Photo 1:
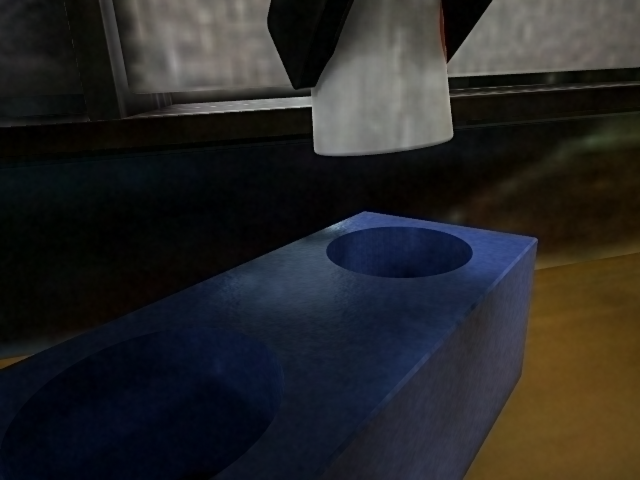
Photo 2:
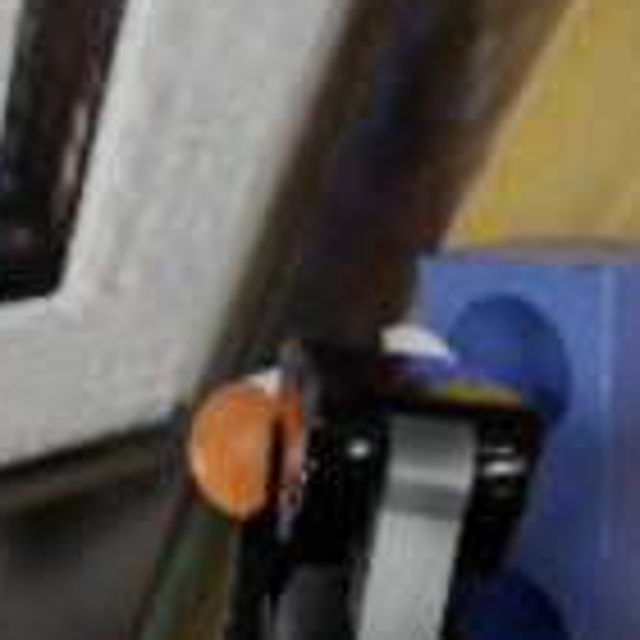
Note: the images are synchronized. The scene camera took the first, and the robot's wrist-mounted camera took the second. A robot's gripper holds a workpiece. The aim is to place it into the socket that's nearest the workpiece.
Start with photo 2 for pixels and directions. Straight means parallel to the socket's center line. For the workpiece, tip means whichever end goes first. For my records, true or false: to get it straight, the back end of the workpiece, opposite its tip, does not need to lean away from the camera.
True
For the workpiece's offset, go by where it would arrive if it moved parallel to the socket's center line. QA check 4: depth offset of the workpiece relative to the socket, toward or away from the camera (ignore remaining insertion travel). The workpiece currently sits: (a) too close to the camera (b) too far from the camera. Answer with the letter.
b
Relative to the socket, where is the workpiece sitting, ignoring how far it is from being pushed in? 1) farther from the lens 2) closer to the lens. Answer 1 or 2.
1
